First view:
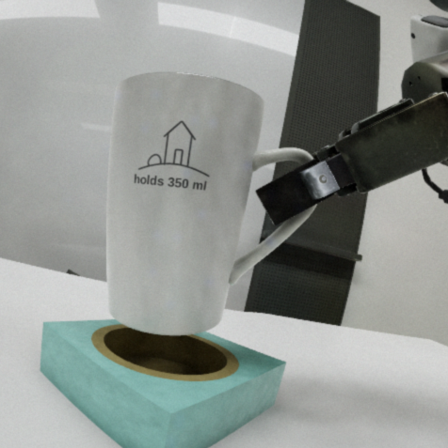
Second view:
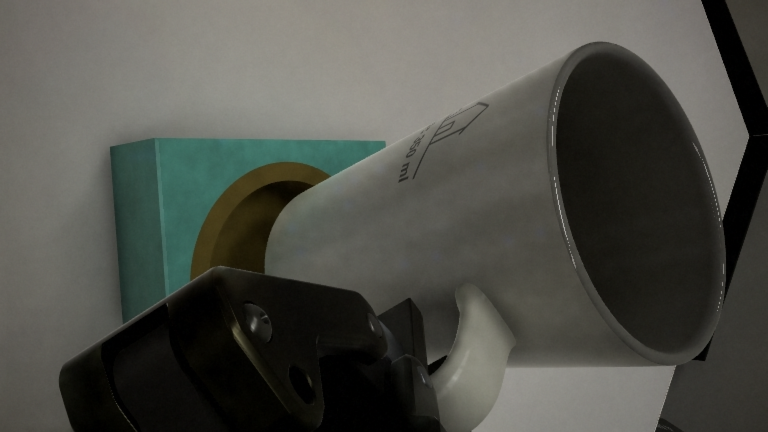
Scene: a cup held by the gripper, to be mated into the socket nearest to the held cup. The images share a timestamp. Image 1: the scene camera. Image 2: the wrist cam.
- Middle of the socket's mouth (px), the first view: [165, 347]
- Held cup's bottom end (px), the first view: [165, 310]
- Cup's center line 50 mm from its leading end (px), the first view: [173, 229]
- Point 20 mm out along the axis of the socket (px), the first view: [171, 317]
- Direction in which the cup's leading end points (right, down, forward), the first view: [-0.13, 0.96, 0.24]
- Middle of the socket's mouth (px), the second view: [293, 277]
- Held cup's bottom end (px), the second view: [341, 275]
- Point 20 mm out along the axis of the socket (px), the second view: [326, 279]
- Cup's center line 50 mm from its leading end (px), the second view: [434, 251]
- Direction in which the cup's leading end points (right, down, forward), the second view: [-0.66, 0.22, 0.72]
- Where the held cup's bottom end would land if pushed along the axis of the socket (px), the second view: [303, 273]
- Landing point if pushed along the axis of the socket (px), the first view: [158, 345]
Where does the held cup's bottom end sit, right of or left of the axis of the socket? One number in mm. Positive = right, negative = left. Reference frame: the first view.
-4.6
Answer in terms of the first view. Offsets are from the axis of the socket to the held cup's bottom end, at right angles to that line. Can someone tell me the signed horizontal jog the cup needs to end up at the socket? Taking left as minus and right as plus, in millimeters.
+4.6 mm
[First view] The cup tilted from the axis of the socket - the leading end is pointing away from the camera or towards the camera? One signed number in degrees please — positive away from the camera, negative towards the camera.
10
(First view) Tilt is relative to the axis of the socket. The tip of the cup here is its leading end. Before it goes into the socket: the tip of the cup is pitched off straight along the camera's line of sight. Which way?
Away from the lens
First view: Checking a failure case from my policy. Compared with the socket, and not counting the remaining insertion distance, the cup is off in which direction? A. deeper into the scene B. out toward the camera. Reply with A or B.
A
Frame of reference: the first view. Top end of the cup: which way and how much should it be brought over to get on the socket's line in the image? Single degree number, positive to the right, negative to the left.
6°
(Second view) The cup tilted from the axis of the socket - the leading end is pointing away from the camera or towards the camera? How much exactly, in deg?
Away, 4 degrees
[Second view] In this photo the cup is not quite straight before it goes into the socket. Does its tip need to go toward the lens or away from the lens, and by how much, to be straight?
Toward the lens, 4°
